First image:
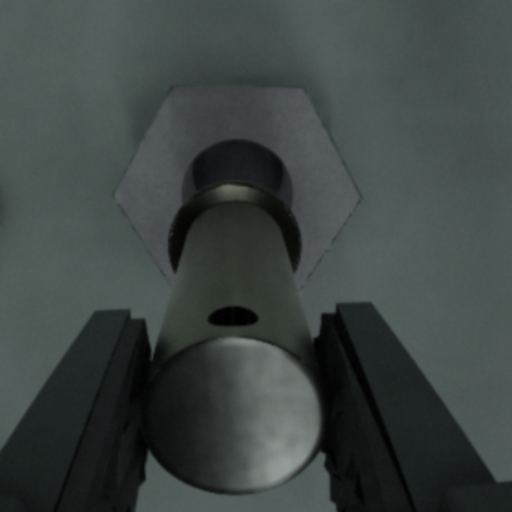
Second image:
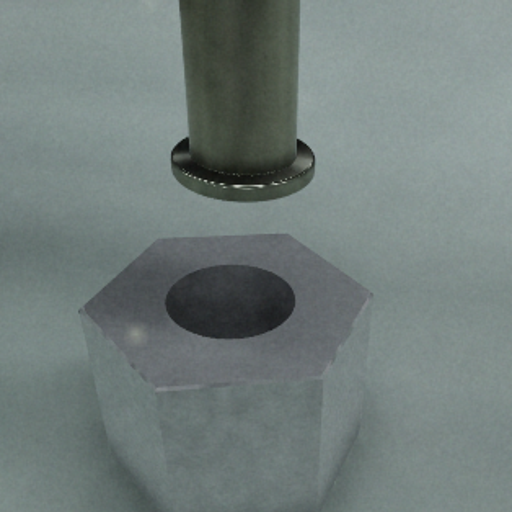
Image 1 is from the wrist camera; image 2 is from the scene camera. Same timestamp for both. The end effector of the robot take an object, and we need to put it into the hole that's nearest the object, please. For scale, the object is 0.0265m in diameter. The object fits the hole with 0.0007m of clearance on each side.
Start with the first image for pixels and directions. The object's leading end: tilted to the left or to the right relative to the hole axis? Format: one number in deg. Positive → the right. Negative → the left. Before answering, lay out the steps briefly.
Leading end at (234, 244)
50 mm back along its center line: (234, 357)
If it were straight, that would be at (230, 355)
The difference has a component of 4.3 px to the right
At about 8.12 px/mm, that's 4.3 / 8.12 = 0.5 mm
Its back end leans asin(0.5 / 50) = 1° that way, so its leading end points to the left
Answer: -1

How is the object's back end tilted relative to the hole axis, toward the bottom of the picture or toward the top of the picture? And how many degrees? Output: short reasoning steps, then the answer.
Leading end at (234, 244)
50 mm back along its center line: (234, 357)
If it were straight, that would be at (230, 355)
The difference has a component of 2.2 px toward the bottom of the picture
At about 7.25 px/mm, that's 2.2 / 7.25 = 0.3 mm
Its back end leans asin(0.3 / 50) = 0° that way
Answer: 0°

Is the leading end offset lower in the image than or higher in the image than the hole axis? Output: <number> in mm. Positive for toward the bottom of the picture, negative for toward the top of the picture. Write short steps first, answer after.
Leading end at (234, 244), hole at (237, 194)
Gap along the axis ≈ 30.6 mm
Pushed straight in, it lands at (236, 211)
Its miss has a component of 16.7 px toward the bottom of the picture
Scale that way ≈ 3.87 px/mm
Offset = 16.7 / 3.87 = 4.3 mm
Answer: 4.3
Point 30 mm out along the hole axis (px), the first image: (236, 222)
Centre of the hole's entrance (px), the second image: (231, 299)
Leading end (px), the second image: (244, 170)
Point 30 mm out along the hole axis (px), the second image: (224, 168)
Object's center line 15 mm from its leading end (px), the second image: (242, 88)
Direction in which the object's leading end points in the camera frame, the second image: [-0.07, 0.75, 0.66]
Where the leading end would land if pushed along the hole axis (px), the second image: (248, 304)

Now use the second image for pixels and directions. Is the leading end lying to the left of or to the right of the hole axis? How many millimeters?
3.7 mm right

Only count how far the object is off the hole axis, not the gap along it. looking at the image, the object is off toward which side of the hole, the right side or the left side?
the right side
